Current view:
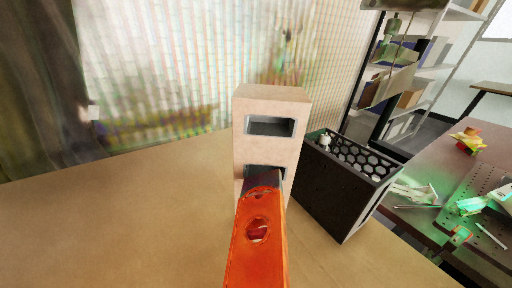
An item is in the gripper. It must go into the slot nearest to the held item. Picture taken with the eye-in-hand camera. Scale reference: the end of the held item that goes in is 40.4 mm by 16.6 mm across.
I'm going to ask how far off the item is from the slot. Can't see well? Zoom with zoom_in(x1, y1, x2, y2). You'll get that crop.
zoom_in(140, 108, 320, 288)
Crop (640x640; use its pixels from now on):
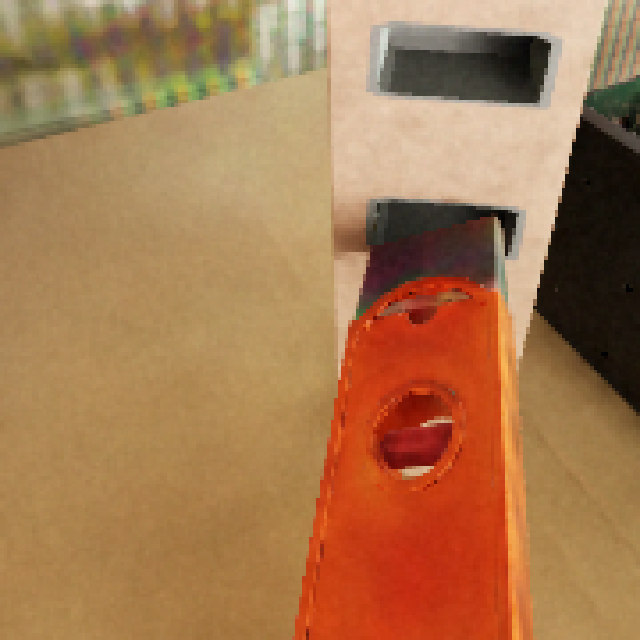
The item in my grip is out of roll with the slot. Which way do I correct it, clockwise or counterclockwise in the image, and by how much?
Clockwise, by 25°.
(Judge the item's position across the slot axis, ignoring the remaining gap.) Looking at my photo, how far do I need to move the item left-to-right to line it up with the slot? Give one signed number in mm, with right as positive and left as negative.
+2.3 mm
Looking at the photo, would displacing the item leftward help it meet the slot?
No
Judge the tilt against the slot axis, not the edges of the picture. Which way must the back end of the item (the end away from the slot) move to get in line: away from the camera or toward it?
Toward it
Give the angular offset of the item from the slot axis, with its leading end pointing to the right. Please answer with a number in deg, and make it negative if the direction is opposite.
0
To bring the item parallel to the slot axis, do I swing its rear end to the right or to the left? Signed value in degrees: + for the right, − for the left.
0
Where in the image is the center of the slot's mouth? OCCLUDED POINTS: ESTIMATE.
[443, 228]
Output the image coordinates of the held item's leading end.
[436, 236]
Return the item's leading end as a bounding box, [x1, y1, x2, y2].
[378, 213, 502, 257]
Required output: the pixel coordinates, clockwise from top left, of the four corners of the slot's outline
[374, 198], [519, 209], [509, 257], [373, 246]
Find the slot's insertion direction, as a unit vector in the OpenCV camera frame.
[0.06, -0.55, 0.83]
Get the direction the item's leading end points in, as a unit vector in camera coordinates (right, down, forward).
[0.07, -0.62, 0.78]
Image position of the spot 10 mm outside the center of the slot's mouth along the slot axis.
[443, 251]
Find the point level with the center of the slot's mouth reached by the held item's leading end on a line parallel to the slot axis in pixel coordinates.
[436, 223]
